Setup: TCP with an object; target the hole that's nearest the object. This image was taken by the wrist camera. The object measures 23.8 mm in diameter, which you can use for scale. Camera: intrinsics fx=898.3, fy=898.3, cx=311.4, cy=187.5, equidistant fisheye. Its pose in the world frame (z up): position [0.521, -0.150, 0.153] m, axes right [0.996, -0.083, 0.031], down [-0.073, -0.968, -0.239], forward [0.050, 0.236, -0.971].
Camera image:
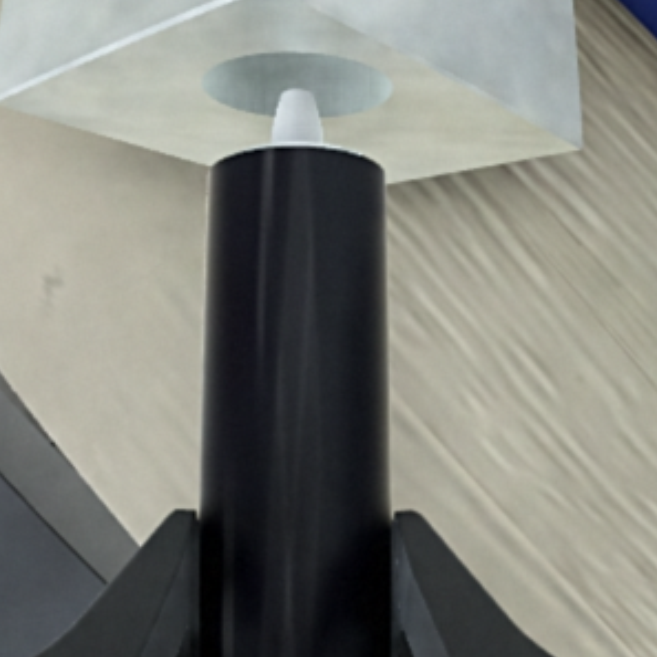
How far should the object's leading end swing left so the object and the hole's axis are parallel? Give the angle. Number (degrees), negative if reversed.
-1

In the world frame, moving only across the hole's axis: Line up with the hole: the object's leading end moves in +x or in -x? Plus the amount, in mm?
0.1 mm -x

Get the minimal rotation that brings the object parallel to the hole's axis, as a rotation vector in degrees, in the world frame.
[5, -1, -1]

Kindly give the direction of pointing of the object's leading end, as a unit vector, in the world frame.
[0.08, 0.99, -0.08]

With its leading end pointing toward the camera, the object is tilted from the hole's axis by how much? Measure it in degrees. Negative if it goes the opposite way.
-5

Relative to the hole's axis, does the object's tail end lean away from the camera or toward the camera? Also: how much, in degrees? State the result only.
5° toward

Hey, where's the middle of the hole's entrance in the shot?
(296,88)

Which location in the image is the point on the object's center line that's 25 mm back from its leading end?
(296,272)

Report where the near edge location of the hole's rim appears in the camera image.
(298,51)

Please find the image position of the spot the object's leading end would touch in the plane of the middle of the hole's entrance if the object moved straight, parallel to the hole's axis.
(297,88)

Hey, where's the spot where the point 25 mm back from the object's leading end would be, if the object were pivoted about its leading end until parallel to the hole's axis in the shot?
(291,275)

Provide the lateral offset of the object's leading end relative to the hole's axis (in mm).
0.2
